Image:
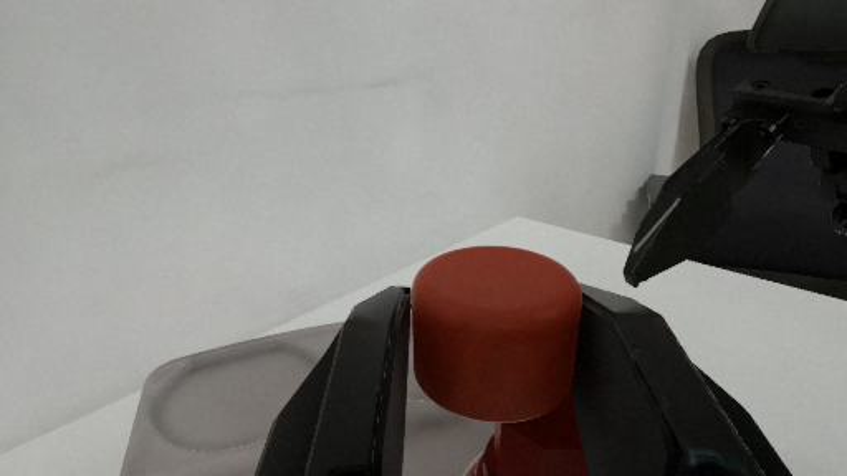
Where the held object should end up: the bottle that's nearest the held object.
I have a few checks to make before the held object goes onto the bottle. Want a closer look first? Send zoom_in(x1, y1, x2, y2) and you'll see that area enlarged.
zoom_in(240, 16, 700, 476)
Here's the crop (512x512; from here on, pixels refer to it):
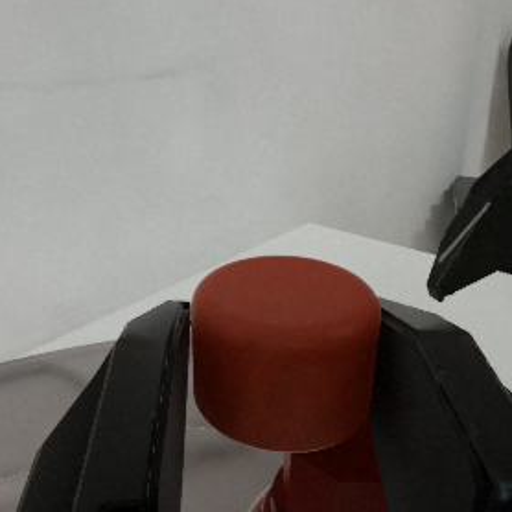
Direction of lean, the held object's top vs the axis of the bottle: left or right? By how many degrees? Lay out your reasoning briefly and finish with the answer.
Lower end at (280, 391)
20 mm back along its center line: (284, 289)
If it were straight, that would be at (286, 288)
The difference has a component of 1.0 px left
At about 6.23 px/mm, that's 1.0 / 6.23 = 0.2 mm
Its top leans asin(0.2 / 20) = 1° that way, so its lower end points right
Answer: 1° left
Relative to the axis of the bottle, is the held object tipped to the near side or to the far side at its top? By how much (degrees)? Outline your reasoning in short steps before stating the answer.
If it were straight, the held object would be seen about 54° from end-on
It's seen about 53° from end-on
Its top leans 54 - 53 = 1° to the near side, so its lower end points to the far side
Answer: 1° to the near side
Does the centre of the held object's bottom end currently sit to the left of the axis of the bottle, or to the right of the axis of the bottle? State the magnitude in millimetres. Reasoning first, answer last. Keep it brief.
Lower end at (280, 391), bottle at (354, 432)
Gap along the axis ≈ 8.9 mm
Pushed straight on, it lands at (278, 432)
Its miss has a component of 75.9 px left
Scale that way ≈ 5.68 px/mm
Offset = 75.9 / 5.68 = 13.4 mm
Answer: 13.4 mm left
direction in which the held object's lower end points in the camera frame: [0.02, 0.92, 0.40]
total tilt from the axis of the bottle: 1°
